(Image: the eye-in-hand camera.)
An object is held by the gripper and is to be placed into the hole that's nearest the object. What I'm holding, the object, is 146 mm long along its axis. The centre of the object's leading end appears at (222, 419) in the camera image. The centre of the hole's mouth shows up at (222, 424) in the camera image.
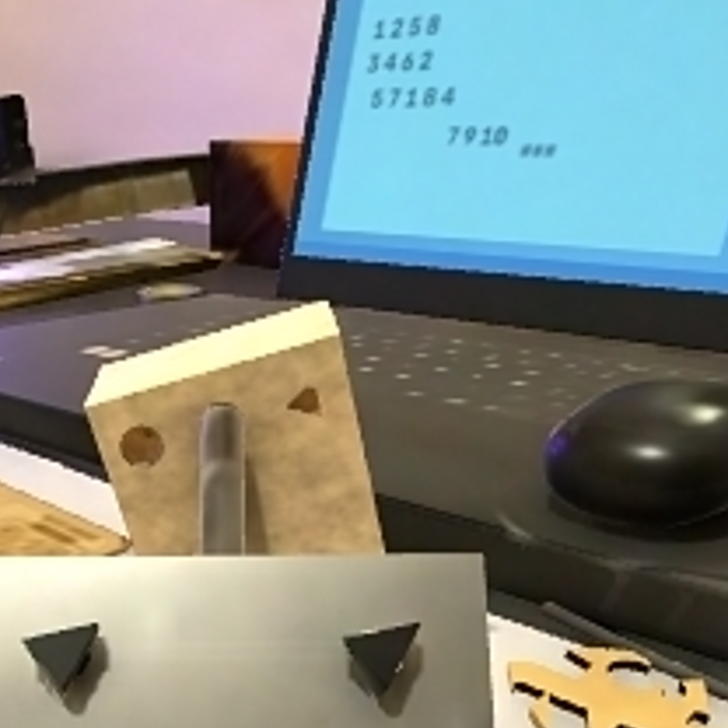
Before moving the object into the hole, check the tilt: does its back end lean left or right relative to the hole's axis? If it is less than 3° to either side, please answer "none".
none

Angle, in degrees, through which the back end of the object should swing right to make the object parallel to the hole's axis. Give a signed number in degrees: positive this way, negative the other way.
-2

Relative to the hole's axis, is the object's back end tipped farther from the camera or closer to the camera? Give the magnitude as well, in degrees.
farther, 29°

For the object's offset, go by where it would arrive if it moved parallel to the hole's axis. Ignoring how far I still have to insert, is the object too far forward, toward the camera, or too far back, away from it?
It's too far forward.

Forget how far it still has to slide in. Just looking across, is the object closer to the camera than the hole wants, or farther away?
closer
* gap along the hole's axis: 2.7 mm
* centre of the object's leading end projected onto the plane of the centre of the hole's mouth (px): (222, 415)
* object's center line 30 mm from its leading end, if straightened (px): (220, 471)
